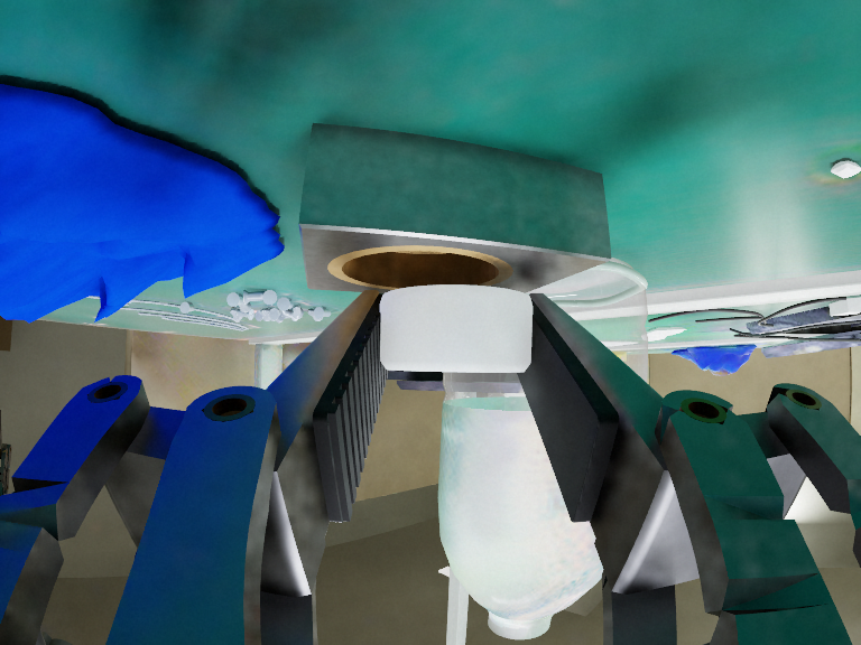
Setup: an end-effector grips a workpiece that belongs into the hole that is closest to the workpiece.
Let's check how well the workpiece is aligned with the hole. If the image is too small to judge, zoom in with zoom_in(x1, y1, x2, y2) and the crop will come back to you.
zoom_in(240, 160, 660, 580)
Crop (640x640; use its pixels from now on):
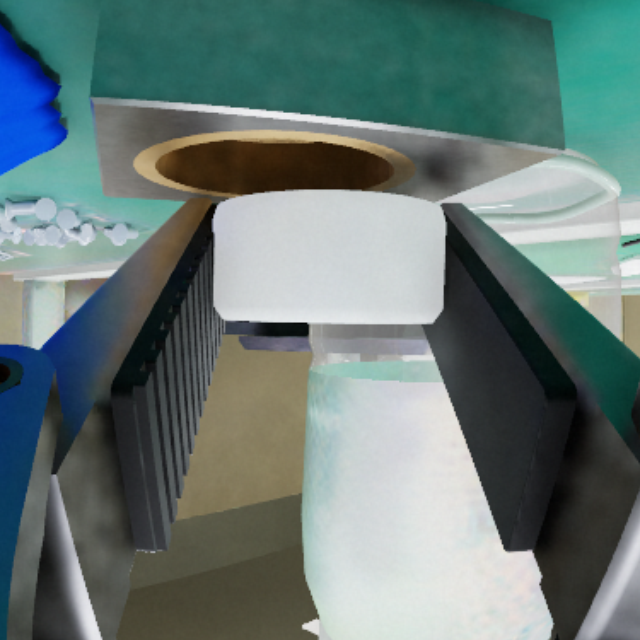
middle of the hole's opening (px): (274, 172)
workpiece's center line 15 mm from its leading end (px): (328, 308)
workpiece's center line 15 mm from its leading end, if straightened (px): (328, 308)
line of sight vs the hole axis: 76 deg
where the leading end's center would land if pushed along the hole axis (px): (329, 176)
